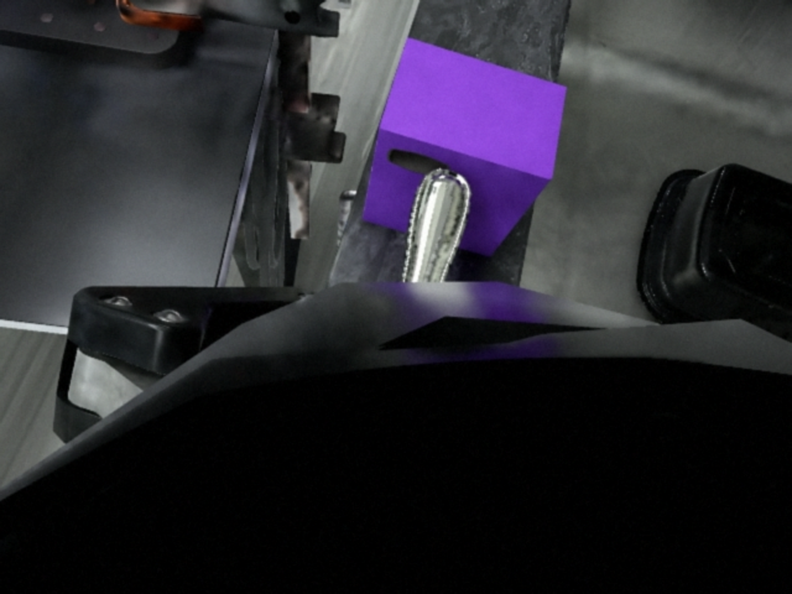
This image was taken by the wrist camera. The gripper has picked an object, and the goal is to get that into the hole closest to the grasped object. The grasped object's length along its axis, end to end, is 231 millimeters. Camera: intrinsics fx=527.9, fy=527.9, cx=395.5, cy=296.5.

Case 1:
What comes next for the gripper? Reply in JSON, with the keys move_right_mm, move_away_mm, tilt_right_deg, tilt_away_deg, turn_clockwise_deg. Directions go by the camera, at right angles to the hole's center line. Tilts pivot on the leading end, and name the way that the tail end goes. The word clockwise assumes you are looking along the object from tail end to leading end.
{"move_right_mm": -11.9, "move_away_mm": 2.0, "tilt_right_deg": 0, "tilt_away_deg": -8, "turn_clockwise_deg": 0}
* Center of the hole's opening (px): x=418, y=163
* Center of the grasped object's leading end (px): x=449, y=172
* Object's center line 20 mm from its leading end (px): x=436, y=222
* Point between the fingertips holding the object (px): x=409, y=327
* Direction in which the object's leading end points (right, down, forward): [0.25, -0.94, 0.23]
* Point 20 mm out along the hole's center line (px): x=406, y=209
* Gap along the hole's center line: 1.7 mm
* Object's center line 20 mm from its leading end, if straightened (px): x=438, y=218
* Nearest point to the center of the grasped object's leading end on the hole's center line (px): x=417, y=167
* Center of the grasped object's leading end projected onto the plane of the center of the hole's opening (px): x=450, y=168
